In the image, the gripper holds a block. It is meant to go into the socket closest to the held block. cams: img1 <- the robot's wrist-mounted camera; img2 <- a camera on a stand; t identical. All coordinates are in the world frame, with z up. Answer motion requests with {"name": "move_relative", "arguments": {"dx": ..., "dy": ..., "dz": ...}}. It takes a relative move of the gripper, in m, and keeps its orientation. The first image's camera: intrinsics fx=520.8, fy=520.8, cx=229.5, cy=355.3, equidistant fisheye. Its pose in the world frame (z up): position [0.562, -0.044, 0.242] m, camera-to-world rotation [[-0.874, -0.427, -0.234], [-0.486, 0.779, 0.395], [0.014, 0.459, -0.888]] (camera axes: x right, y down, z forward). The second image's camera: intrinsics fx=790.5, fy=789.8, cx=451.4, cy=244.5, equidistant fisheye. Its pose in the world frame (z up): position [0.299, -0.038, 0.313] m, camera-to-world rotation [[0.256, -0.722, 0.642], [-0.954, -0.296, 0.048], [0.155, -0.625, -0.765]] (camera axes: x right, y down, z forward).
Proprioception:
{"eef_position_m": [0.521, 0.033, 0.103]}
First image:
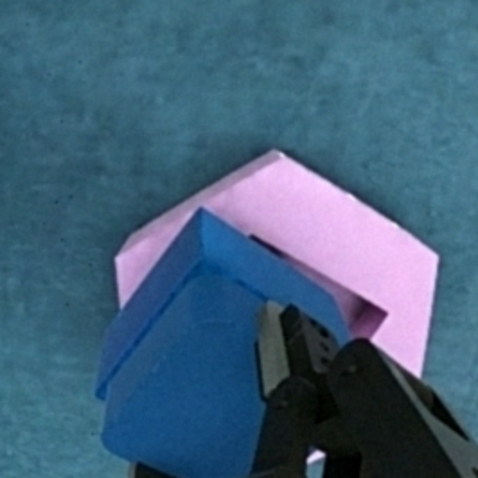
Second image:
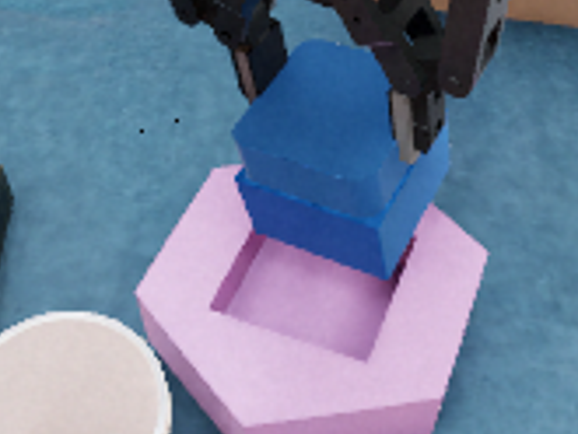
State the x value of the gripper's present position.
0.521
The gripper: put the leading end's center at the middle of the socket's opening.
{"name": "move_relative", "arguments": {"dx": -0.033, "dy": 0.005, "dz": -0.016}}
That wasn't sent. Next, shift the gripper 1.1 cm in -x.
{"name": "move_relative", "arguments": {"dx": -0.011, "dy": 0.000, "dz": 0.000}}
